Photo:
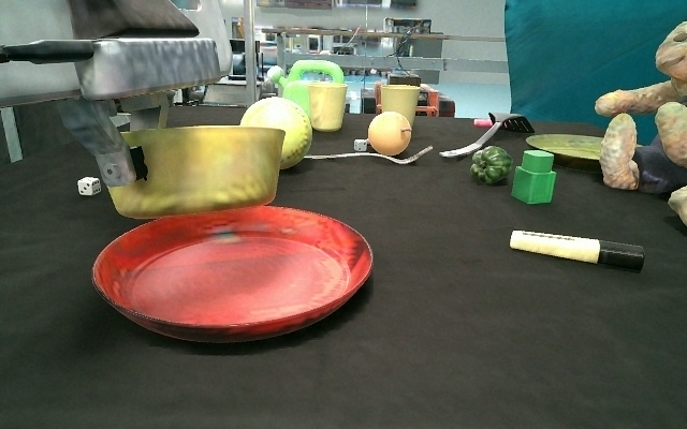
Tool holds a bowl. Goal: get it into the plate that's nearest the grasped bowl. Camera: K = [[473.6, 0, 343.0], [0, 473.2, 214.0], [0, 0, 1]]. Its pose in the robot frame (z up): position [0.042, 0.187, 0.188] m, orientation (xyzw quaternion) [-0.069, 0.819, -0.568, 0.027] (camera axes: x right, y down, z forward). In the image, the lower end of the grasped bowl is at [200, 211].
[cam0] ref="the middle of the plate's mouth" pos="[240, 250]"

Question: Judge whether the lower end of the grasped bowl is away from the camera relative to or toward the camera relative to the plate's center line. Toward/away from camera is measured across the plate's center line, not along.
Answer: Toward
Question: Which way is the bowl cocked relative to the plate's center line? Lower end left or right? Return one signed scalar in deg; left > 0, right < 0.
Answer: -2.4
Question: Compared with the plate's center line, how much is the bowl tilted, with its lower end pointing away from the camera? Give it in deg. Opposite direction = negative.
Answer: -17.3
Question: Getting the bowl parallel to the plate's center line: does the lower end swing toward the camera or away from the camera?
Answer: Away
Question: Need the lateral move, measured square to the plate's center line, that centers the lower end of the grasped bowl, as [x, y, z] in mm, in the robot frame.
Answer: [-18.4, -19.9, 0.0]
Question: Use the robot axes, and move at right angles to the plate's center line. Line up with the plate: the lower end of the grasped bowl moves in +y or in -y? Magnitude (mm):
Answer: -y, 20 mm
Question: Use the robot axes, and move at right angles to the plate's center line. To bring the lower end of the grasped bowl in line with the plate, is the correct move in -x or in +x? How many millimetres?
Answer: -x, 18 mm
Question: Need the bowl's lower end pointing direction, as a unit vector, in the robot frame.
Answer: [-0.15, 0.26, -0.95]
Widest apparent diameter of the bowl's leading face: 141 px
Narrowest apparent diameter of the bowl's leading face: 7 px
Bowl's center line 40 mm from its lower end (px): [193, 150]
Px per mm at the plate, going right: 1.4
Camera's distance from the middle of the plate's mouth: 34.7 cm
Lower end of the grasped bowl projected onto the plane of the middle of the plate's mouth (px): [204, 259]
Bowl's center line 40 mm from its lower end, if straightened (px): [196, 151]
